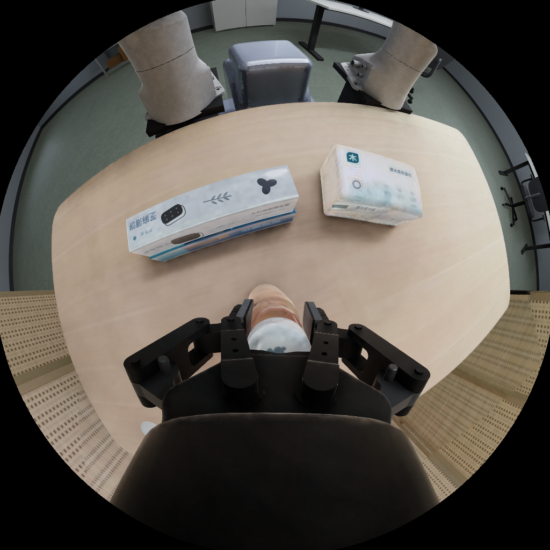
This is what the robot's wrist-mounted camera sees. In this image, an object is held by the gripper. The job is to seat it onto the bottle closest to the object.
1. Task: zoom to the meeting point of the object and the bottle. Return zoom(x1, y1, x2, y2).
zoom(220, 280, 350, 410)
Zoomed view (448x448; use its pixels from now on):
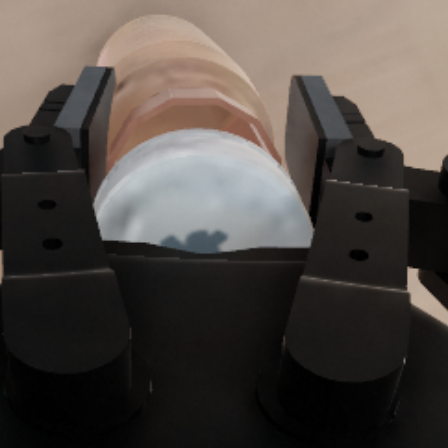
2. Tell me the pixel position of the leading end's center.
(197, 231)
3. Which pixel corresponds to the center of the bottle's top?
(195, 183)
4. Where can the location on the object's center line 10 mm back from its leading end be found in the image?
(198, 249)
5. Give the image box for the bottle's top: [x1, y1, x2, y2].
[106, 96, 282, 263]
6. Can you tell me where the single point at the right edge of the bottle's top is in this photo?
(282, 162)
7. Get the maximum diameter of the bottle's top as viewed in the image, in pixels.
177 px
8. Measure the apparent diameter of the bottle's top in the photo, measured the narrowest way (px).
167 px
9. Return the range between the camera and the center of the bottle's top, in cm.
13.2 cm
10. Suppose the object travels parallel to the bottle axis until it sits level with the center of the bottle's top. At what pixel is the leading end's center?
(195, 223)
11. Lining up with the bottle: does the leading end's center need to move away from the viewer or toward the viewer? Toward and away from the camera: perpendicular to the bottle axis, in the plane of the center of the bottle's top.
toward
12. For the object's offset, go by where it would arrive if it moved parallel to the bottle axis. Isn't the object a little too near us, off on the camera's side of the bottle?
No
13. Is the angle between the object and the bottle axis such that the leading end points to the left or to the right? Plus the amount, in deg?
right, 2°
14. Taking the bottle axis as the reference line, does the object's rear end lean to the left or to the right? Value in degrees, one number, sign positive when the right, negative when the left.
-2
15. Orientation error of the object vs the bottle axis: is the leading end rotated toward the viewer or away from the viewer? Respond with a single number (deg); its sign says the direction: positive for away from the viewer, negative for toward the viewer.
2
